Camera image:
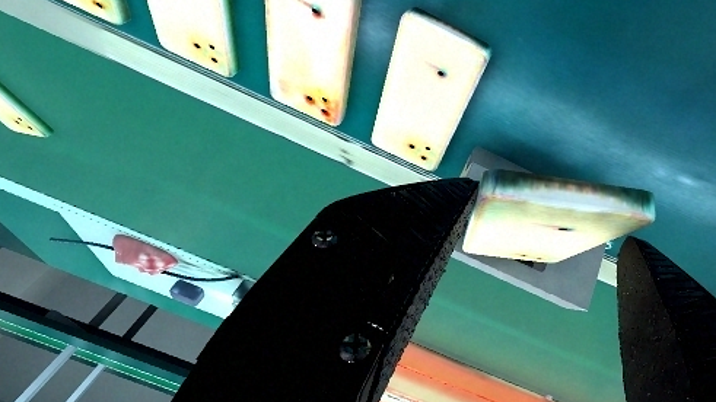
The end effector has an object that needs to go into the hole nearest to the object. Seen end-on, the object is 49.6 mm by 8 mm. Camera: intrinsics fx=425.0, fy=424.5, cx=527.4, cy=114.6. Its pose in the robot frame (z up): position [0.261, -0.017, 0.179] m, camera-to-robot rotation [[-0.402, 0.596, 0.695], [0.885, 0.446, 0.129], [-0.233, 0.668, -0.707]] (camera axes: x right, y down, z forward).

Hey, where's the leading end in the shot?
[510, 250]

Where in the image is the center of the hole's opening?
[505, 246]

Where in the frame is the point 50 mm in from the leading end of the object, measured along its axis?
[527, 235]

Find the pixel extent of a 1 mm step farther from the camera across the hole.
1.8

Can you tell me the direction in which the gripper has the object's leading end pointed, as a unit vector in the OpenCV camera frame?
[-0.18, 0.41, 0.90]

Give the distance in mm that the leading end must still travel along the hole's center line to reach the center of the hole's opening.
Hard to tell at this size: probably 0 to 10 mm. A closer look would settle it.

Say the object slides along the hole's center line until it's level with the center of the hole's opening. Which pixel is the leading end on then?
[507, 251]

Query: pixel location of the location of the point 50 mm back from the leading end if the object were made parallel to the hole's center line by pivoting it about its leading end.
[542, 242]

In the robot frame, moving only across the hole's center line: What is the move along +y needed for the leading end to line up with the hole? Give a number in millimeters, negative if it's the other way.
-2.2

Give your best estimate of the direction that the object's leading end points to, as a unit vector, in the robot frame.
[0.94, 0.14, -0.32]

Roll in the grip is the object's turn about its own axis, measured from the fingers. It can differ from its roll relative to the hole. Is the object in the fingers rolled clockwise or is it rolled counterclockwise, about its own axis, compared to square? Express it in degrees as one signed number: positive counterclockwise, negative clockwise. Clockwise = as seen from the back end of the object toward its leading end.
12

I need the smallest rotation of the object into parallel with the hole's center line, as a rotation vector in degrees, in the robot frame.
[-3, 0, -8]

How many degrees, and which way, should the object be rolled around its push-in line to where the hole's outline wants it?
16° clockwise.

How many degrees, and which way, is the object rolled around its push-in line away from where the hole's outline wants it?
16° counterclockwise.

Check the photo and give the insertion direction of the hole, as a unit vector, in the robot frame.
[0.95, 0.00, -0.32]

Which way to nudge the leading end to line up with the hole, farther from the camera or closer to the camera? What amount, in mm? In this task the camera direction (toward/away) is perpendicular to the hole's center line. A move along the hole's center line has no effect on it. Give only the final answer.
closer, 0.6 mm

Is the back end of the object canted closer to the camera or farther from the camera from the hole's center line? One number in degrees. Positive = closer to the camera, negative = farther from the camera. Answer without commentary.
7

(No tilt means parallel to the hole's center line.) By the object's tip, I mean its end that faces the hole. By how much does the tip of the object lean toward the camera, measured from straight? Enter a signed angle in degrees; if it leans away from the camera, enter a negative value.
-7°

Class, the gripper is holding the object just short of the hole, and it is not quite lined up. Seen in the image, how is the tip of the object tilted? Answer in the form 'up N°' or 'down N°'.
down 5°
